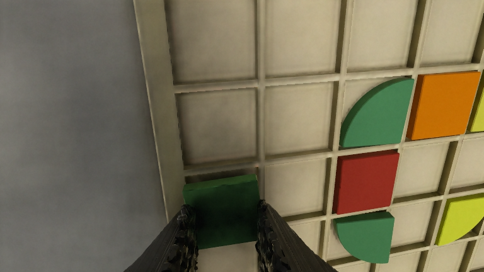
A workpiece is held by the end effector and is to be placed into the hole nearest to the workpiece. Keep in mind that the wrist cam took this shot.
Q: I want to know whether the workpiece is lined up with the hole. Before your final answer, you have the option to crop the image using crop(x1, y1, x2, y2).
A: crop(160, 140, 290, 270)
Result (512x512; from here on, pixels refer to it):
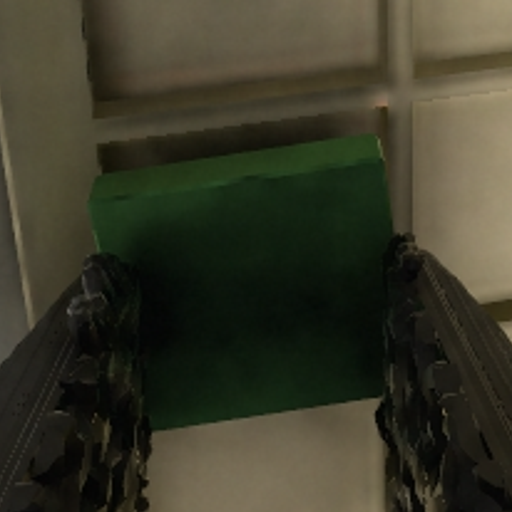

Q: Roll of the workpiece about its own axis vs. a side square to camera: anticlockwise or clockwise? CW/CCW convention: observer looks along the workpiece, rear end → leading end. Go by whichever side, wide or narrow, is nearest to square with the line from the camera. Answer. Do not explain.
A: Anticlockwise

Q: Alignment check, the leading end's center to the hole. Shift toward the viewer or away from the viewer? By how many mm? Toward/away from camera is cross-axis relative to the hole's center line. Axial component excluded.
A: 0 mm

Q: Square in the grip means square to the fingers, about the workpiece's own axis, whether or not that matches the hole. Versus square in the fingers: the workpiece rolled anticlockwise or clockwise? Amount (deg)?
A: Anticlockwise, 8°

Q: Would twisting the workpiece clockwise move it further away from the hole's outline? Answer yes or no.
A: No

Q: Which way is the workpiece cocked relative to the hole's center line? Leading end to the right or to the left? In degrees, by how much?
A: Right, 8°

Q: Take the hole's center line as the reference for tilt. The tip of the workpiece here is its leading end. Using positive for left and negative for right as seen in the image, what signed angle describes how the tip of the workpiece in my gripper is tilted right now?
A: -8°

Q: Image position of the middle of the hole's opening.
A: (253, 249)

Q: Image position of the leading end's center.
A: (258, 271)

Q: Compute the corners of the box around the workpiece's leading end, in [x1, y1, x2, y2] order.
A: [92, 130, 409, 399]

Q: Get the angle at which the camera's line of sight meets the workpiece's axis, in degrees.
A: 36°

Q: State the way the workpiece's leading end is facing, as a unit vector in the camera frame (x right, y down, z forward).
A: [-0.06, -0.34, 0.94]

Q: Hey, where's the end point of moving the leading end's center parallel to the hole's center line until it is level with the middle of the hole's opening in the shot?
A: (254, 252)
